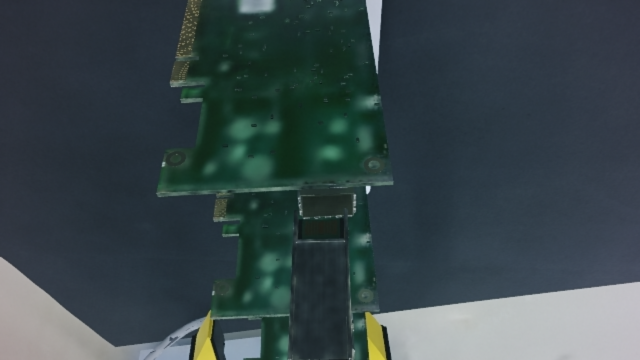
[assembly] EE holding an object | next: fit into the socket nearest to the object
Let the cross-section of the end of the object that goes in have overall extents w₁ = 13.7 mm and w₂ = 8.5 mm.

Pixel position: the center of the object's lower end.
(321, 216)
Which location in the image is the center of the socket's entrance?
(327, 205)
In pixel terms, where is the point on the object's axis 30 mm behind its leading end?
(320, 325)
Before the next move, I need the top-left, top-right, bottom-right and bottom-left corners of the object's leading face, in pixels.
(293, 207), (347, 205), (348, 225), (296, 226)
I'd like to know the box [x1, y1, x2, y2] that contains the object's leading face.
[293, 205, 348, 226]
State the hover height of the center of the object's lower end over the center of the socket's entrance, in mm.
6.8 mm
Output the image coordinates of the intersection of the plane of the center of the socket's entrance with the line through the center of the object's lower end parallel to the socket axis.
(320, 195)
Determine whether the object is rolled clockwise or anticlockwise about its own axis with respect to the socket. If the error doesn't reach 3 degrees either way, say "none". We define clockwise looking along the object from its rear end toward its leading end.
none
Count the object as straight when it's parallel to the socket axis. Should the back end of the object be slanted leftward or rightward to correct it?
It should be slanted rightward.
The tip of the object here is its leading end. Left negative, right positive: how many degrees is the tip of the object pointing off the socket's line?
2°
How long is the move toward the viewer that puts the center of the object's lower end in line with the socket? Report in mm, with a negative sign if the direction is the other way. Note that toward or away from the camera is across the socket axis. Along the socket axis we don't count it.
-4.5
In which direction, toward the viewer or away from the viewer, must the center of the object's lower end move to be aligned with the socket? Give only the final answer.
Away
